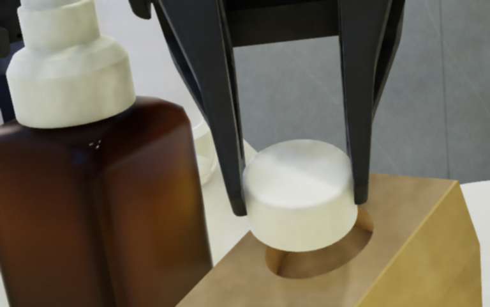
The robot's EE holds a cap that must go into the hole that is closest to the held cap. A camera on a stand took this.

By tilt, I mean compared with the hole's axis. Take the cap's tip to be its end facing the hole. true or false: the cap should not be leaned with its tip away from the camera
true
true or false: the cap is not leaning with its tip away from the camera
false
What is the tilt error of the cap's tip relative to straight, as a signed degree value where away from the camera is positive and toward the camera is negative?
+12°
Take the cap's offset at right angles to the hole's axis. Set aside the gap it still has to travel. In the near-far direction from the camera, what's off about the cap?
It's too near the camera.
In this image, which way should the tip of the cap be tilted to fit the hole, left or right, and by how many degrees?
Right, 13 degrees
